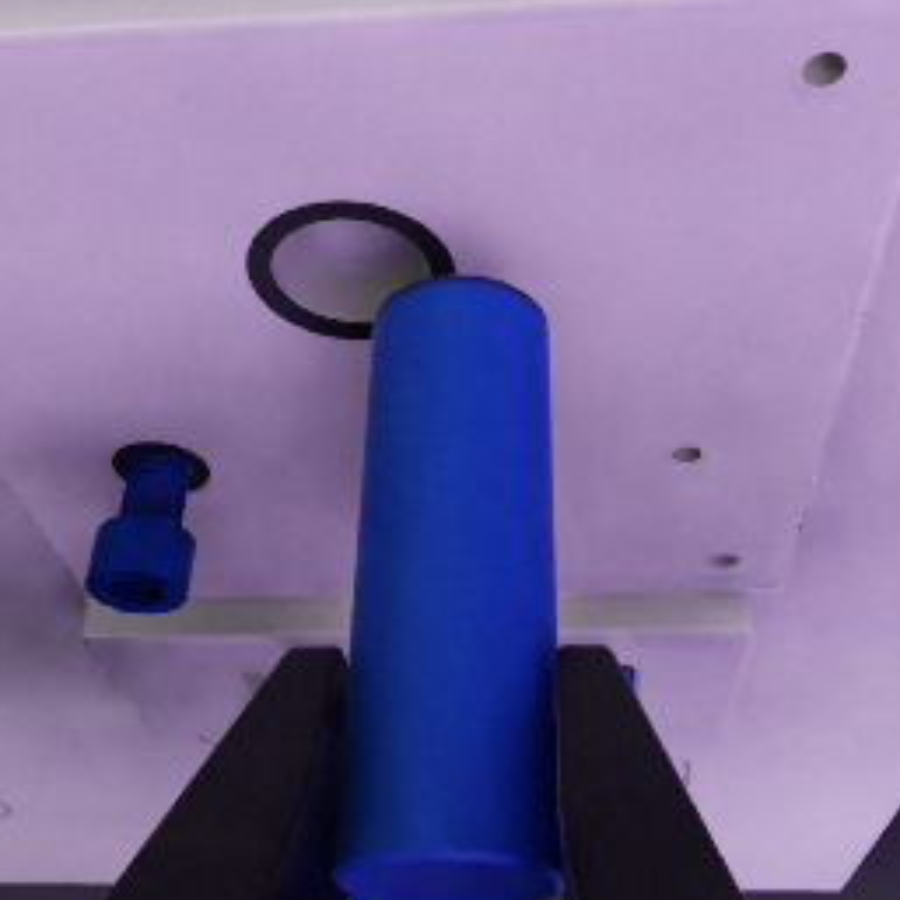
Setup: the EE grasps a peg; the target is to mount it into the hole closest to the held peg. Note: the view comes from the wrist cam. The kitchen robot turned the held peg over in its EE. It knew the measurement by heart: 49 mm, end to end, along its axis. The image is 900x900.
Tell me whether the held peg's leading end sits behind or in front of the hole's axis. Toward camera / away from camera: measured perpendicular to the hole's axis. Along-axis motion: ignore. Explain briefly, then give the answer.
Leading end at [460, 327], hole at [351, 275]
Gap along the axis ≈ 14.8 mm
Pushed straight in, it lands at [464, 211]
Its miss has a component of 72.4 px toward the viewer
Scale that way ≈ 6.62 px/mm
Offset = 72.4 / 6.62 = 10.9 mm
Answer: in front
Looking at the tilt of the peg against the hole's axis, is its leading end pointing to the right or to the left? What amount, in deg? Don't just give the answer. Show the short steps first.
Leading end at [460, 327]
30 mm back along its center line: [454, 630]
If it were straight, that would be at [451, 629]
The difference has a component of 2.7 px to the right
At about 12.79 px/mm, that's 2.7 / 12.79 = 0.2 mm
Its back end leans asin(0.2 / 30) = 0° that way
Answer: 0 degrees
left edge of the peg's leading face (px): [373, 322]
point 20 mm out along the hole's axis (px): [335, 432]
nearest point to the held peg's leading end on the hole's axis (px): [339, 388]
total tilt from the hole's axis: 1 degree
